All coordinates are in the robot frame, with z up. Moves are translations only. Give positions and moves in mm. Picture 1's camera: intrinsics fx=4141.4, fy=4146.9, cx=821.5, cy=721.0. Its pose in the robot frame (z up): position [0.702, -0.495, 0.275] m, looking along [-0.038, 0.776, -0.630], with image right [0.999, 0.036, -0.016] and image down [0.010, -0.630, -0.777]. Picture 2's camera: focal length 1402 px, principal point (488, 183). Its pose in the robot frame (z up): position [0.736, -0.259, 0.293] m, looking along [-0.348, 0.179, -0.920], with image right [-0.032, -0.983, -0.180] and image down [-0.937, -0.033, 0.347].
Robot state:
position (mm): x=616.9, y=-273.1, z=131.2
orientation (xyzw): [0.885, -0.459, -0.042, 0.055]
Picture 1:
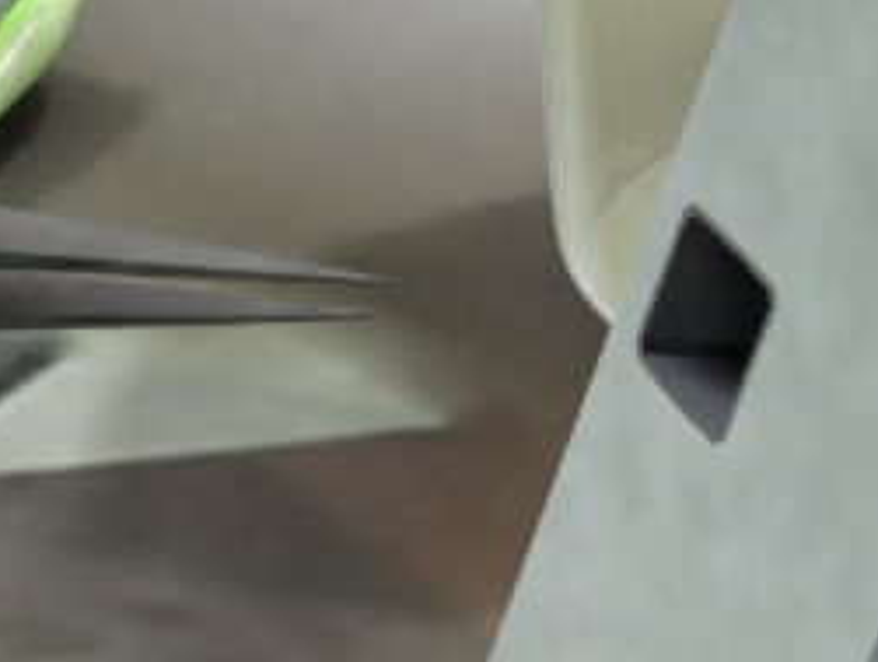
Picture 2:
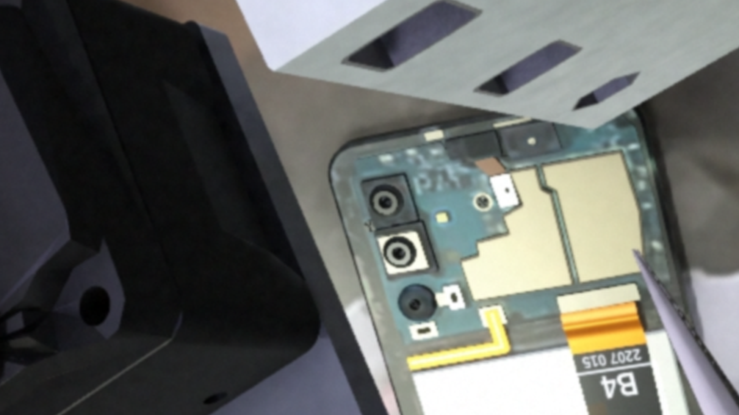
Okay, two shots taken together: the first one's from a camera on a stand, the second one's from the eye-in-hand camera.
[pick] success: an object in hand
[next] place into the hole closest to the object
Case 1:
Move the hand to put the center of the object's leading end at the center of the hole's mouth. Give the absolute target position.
x=639.2, y=-256.4, z=118.1
